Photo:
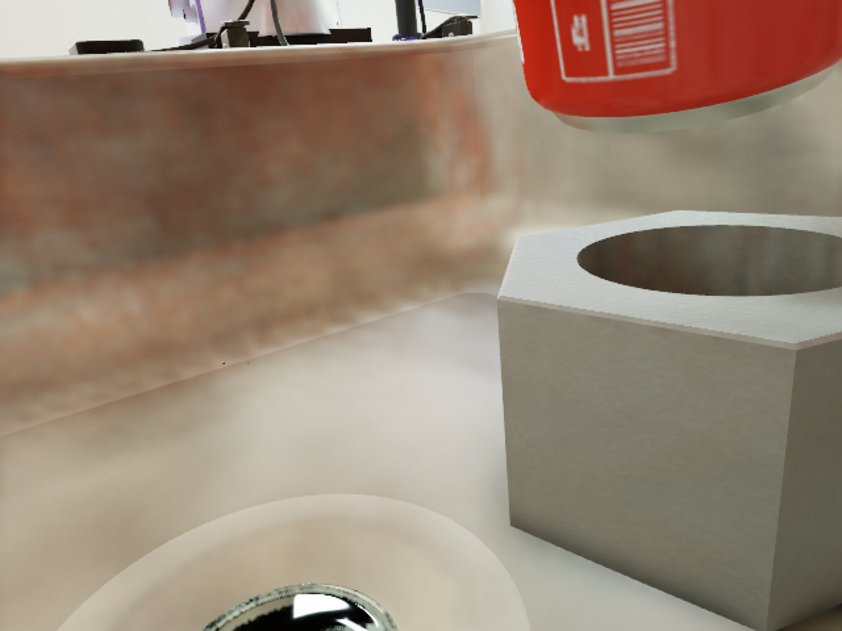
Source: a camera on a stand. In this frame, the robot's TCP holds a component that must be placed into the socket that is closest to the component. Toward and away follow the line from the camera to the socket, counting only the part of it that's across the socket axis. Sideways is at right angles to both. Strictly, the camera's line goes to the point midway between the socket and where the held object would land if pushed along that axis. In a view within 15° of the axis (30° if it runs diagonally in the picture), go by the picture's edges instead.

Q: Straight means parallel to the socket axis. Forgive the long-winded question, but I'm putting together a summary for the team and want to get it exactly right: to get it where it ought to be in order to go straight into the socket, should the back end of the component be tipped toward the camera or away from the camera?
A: Away
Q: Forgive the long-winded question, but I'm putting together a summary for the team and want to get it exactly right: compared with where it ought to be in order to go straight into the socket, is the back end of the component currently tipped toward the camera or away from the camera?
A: Toward
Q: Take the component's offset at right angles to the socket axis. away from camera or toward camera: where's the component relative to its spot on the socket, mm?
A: toward camera, 9 mm
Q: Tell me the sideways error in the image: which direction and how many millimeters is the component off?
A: Left, 8 mm
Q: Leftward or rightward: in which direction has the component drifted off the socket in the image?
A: Leftward
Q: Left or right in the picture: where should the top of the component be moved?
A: Right
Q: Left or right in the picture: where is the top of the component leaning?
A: Left
